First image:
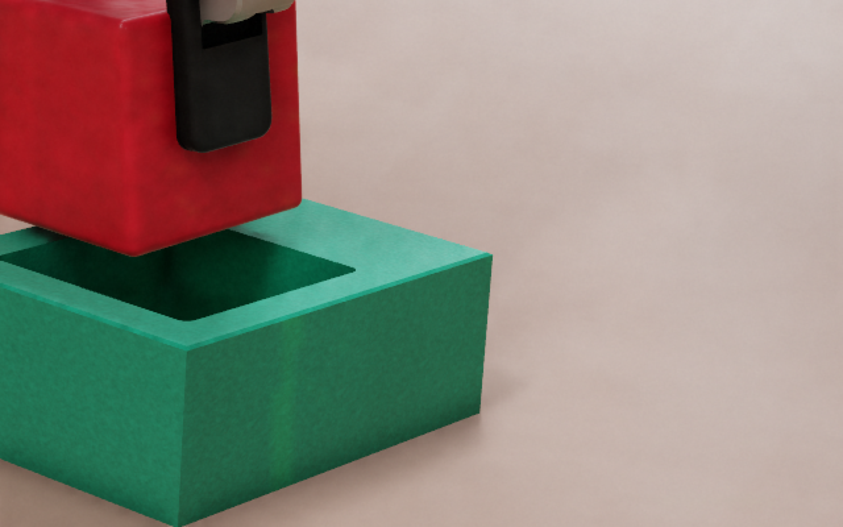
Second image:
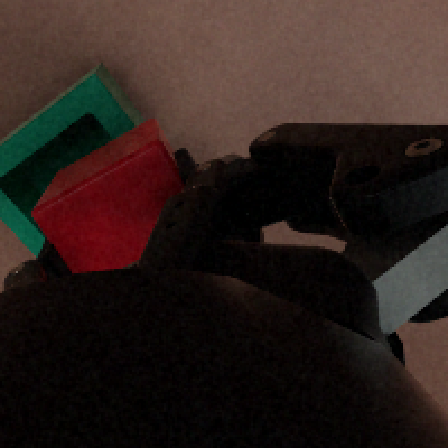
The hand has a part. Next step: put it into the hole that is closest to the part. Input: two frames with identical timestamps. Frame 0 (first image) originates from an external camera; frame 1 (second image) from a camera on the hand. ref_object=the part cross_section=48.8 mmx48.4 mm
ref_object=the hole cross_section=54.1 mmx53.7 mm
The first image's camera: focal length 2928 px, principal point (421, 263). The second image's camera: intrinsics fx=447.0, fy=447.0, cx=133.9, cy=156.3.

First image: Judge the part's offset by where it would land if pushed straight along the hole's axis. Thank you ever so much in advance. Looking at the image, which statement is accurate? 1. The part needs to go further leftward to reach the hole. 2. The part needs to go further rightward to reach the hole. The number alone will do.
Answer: 2
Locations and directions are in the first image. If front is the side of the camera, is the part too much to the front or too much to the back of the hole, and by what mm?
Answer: Too much to the back, 22.5 mm.
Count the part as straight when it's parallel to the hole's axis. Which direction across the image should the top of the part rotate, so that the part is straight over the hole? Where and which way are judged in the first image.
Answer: Right
